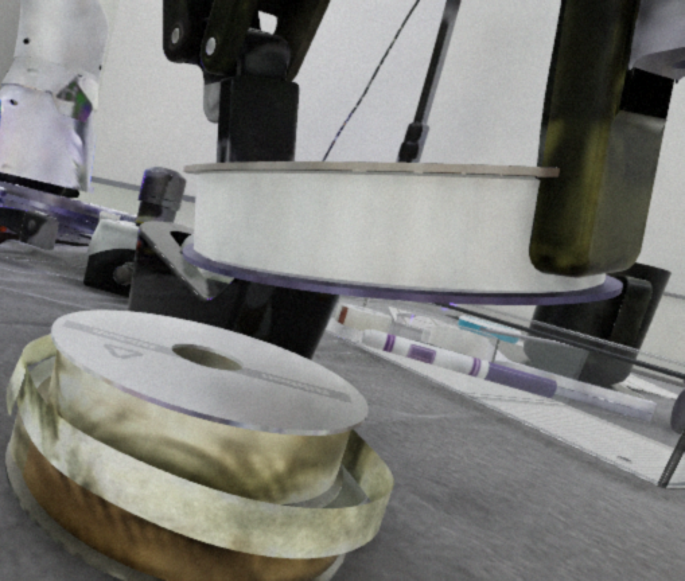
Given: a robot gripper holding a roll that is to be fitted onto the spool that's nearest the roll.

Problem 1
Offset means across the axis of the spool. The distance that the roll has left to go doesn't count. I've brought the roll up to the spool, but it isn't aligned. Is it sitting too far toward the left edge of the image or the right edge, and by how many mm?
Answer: The right edge, 31 mm
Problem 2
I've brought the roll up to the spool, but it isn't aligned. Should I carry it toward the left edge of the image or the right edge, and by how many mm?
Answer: The left edge, 31 mm
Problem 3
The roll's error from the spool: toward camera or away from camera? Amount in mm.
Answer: Toward camera, 13 mm.
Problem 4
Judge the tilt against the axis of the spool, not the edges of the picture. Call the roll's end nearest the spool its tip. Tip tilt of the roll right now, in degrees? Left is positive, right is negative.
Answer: -10.3°
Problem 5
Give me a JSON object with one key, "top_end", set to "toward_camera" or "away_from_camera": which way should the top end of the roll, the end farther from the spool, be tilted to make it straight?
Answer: {"top_end": "away_from_camera"}
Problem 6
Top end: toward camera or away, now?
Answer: toward
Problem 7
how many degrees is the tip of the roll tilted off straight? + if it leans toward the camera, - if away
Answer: -5.1°
